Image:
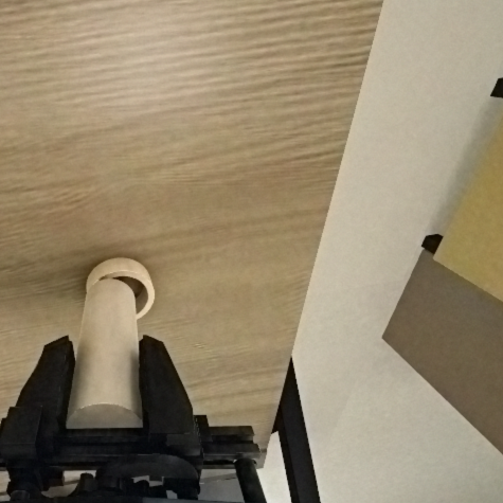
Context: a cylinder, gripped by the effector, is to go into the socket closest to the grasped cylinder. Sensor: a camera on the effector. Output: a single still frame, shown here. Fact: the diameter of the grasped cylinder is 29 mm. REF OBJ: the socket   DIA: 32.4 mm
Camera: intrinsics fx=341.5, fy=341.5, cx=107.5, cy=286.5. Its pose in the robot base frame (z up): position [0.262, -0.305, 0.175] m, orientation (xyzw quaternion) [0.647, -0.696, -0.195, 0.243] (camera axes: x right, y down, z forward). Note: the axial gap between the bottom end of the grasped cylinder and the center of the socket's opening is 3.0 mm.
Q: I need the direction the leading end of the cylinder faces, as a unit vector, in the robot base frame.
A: [-0.12, -0.11, -0.99]
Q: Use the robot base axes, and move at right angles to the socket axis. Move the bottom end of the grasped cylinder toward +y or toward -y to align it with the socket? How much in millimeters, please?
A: -y, 6.7 mm
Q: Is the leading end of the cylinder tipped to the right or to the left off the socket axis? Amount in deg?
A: Right, 6°
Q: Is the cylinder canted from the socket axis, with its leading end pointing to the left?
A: No
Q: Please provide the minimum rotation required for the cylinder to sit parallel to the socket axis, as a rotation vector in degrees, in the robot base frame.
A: [6, -7, 0]
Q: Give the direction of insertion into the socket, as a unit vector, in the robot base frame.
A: [0.00, 0.00, -1.00]
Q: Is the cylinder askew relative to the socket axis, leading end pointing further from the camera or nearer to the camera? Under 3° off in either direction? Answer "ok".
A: Further
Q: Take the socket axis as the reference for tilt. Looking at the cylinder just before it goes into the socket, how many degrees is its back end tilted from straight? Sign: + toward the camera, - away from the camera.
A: +7°
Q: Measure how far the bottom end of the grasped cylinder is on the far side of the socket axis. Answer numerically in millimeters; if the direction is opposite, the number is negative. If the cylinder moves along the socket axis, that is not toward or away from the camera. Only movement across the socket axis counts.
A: -2.9
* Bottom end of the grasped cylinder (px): [110, 300]
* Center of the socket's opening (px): [121, 299]
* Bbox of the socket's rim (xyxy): [93, 276, 147, 319]
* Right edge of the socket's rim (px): [148, 294]
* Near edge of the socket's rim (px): [117, 276]
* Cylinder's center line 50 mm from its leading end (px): [107, 357]
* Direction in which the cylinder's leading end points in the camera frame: [0.03, -0.49, 0.87]
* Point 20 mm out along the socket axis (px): [125, 321]
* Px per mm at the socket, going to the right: 1.7
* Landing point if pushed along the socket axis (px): [109, 297]
